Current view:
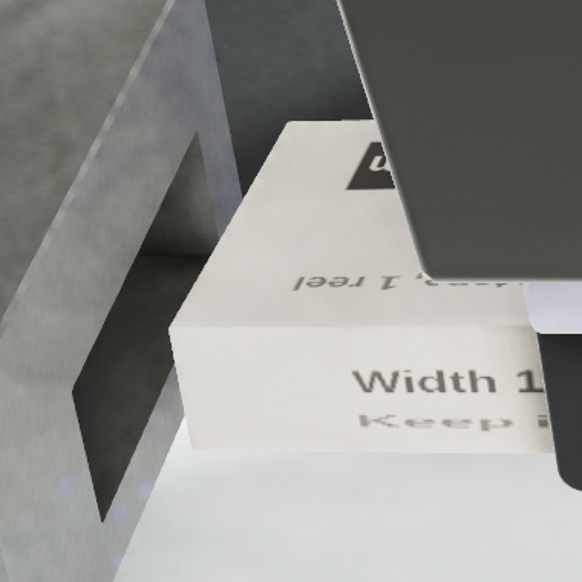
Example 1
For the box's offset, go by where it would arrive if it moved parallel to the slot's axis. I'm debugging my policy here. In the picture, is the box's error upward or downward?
Upward
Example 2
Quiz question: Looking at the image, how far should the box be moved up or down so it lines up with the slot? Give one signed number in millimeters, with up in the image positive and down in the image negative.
-5 mm
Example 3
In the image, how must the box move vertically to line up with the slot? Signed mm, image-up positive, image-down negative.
-5 mm
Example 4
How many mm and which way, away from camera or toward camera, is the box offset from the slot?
4 mm away from the camera.
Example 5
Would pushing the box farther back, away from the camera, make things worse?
Yes
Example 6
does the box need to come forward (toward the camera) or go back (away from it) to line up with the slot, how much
forward, 4 mm
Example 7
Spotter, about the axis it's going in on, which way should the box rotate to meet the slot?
Counterclockwise
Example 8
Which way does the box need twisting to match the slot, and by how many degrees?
Counterclockwise, 6°
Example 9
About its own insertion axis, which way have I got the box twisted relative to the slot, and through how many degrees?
Clockwise, through 6 degrees.
